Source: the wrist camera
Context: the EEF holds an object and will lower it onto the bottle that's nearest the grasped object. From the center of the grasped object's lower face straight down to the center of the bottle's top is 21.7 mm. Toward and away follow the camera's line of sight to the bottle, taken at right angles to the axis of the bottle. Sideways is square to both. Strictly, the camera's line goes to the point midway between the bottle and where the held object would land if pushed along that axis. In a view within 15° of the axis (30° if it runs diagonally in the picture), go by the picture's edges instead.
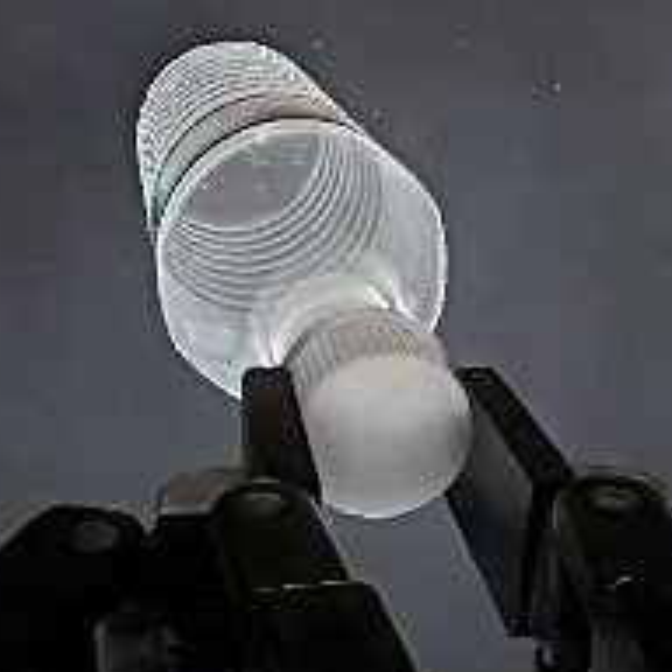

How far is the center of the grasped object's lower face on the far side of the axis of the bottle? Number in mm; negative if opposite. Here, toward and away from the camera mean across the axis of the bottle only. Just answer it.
-4.6
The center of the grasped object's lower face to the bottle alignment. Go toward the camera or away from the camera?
away
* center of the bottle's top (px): [344, 360]
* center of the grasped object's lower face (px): [361, 391]
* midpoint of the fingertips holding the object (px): [364, 424]
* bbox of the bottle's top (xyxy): [279, 298, 409, 418]
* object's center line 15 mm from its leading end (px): [381, 435]
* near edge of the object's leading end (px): [324, 315]
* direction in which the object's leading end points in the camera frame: [-0.03, -0.36, 0.93]
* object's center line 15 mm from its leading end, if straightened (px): [383, 436]
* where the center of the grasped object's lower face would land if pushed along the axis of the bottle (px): [335, 337]
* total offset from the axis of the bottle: 4.6 mm
